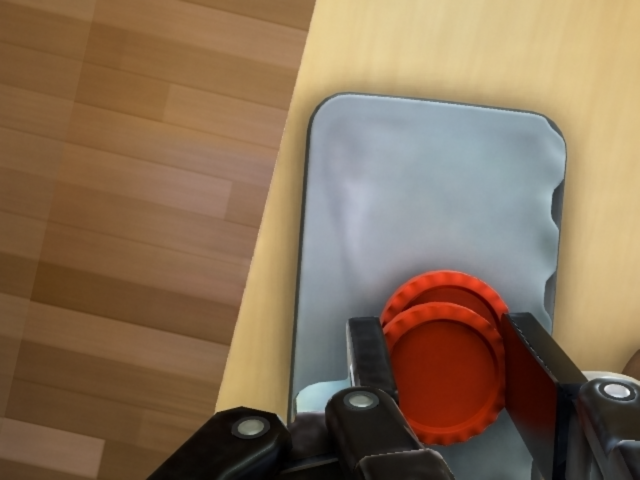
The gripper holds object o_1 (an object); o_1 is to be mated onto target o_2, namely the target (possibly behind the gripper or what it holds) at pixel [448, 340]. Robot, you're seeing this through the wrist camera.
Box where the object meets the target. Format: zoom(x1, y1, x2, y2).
zoom(270, 160, 590, 480)
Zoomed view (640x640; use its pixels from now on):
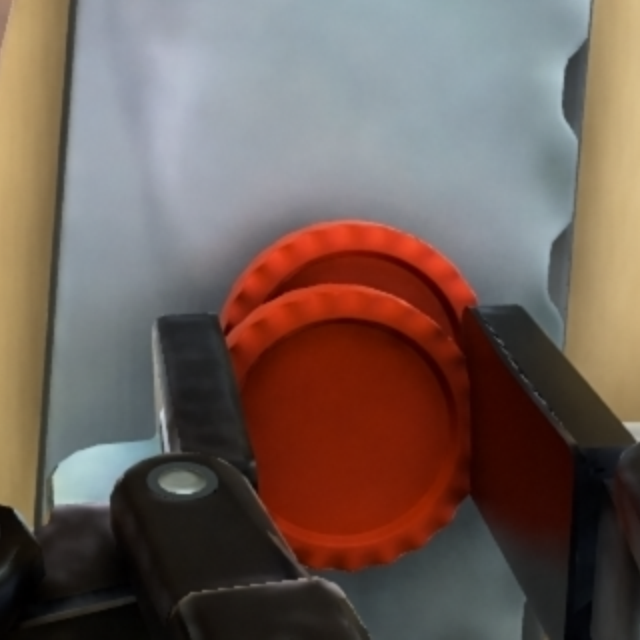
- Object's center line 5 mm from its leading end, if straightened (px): [341, 429]

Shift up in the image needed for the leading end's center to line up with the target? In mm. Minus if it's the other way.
+6.5

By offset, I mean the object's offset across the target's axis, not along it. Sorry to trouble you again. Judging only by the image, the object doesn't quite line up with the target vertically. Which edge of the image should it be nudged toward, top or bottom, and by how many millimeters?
Top, 6.5 mm
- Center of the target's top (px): [356, 360]
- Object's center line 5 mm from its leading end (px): [341, 430]
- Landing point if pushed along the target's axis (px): [330, 415]

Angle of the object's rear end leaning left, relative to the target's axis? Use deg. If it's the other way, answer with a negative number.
0

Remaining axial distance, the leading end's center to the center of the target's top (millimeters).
Hard to tell from nearly end-on: roughly 0 to 12 mm. A look from the side would help.
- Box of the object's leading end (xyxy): [196, 283, 470, 554]
